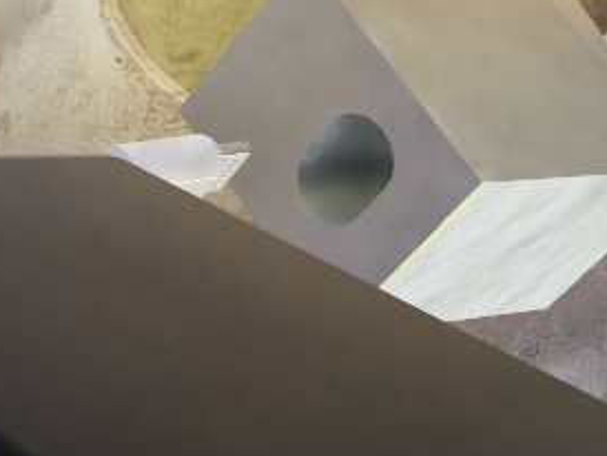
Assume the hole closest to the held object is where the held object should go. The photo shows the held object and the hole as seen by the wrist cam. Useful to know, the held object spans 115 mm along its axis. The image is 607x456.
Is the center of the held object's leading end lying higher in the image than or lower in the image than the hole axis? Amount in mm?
higher, 1.0 mm
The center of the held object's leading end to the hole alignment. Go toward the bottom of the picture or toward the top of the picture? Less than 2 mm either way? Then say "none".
none
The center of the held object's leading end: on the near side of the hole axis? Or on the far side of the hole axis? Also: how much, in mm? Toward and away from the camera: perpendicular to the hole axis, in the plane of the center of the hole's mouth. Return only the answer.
near side, 3.4 mm
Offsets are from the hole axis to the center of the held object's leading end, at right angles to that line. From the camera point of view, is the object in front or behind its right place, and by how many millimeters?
In front, 3.4 mm
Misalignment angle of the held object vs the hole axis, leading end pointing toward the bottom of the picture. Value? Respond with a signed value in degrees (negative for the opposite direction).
-3.5
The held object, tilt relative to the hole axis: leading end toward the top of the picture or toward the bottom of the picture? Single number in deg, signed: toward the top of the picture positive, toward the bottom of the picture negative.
3.5
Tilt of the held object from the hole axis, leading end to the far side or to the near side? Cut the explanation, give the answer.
far side
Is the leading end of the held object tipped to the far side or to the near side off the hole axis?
far side
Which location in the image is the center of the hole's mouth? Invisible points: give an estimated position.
(344, 169)
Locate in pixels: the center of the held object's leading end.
(234, 165)
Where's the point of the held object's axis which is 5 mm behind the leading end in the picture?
(203, 170)
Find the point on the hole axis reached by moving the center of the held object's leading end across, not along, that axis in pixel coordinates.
(209, 177)
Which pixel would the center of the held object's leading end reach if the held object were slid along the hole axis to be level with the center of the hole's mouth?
(370, 158)
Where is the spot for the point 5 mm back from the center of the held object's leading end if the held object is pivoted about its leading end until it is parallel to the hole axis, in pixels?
(200, 167)
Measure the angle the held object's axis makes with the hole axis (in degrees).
4.8°
